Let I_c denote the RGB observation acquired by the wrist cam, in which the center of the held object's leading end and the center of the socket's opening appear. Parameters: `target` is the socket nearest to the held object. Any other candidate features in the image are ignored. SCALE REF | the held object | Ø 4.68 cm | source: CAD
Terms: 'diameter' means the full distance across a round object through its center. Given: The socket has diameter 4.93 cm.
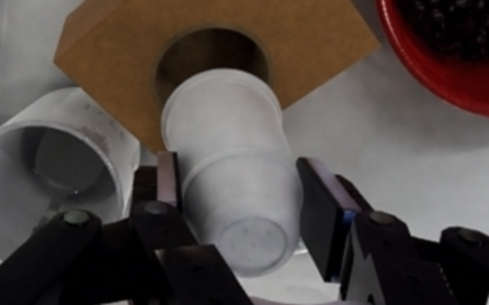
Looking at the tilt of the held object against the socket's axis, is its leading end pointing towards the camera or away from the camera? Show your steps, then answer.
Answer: Leading end at [220, 123]
50 mm back along its center line: [239, 198]
If it were straight, that would be at [241, 213]
The difference has a component of 14.8 px towards the camera
At about 2.36 px/mm, that's 14.8 / 2.36 = 6.3 mm
Its rear end leans asin(6.3 / 50) = 7° that way, so its leading end points away from the camera
So: Away

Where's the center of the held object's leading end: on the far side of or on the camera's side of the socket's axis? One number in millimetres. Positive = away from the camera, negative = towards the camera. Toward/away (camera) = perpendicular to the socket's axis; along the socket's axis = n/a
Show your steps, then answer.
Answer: Leading end at [220, 123], socket at [211, 80]
Gap along the axis ≈ 28.5 mm
Pushed straight in, it lands at [212, 86]
Its miss has a component of 6.2 px away from the camera
Scale that way ≈ 1.96 px/mm
Offset = 6.2 / 1.96 = 3.2 mm
So: 3.2

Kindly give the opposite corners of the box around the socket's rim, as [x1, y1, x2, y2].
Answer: [155, 28, 268, 126]

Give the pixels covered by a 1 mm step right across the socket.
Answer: 2.3

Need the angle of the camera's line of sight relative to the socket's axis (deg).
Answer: 31

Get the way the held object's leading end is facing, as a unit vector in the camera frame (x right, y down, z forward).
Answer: [0.02, -0.44, 0.90]
